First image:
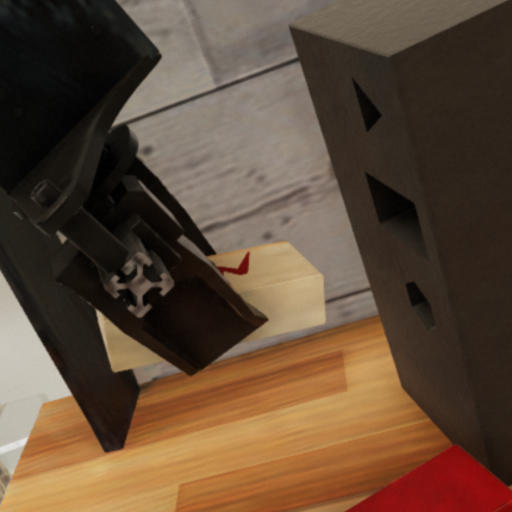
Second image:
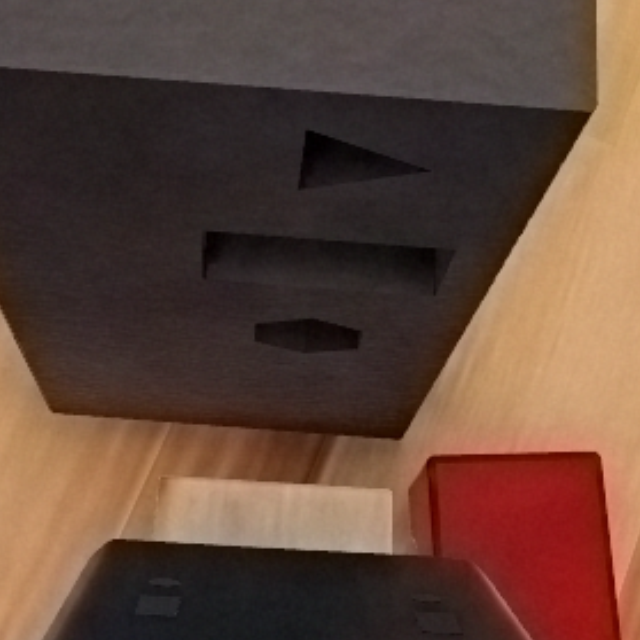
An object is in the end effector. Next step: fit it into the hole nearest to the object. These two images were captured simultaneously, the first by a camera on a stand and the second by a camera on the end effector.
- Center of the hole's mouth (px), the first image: (395, 215)
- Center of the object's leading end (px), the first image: (307, 280)
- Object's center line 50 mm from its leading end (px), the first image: (136, 313)
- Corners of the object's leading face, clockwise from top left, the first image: (289, 239), (324, 273), (326, 324), (292, 285)
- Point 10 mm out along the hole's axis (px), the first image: (364, 230)
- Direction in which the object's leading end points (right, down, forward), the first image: [0.95, -0.21, 0.22]
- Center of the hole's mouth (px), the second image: (323, 265)
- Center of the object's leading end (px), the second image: (272, 505)
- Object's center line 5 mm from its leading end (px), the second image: (270, 542)
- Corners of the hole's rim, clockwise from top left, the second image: (200, 230), (456, 249), (434, 296), (202, 279)
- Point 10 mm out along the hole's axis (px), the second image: (319, 340)
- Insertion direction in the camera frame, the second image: [0.07, -0.94, 0.34]
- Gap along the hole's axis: 29 mm
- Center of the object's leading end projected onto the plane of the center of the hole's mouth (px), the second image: (287, 284)
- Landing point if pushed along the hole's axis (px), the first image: (396, 236)
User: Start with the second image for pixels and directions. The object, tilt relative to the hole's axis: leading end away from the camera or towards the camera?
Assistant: Away
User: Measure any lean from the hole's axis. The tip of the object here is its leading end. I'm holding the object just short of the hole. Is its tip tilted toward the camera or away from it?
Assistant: Away from the camera.
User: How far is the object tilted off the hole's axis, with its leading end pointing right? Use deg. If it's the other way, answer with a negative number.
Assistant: -0.8
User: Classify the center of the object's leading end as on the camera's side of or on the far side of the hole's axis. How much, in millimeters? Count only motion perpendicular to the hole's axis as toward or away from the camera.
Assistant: Far side, 8 mm
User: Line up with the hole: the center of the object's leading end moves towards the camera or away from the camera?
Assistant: Towards
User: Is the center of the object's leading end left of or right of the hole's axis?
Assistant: Left
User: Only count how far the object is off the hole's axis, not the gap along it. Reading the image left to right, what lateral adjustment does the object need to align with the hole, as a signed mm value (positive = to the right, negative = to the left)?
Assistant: +4 mm
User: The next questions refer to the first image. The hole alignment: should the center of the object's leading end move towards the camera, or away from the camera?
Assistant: Towards
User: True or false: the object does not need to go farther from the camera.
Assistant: True
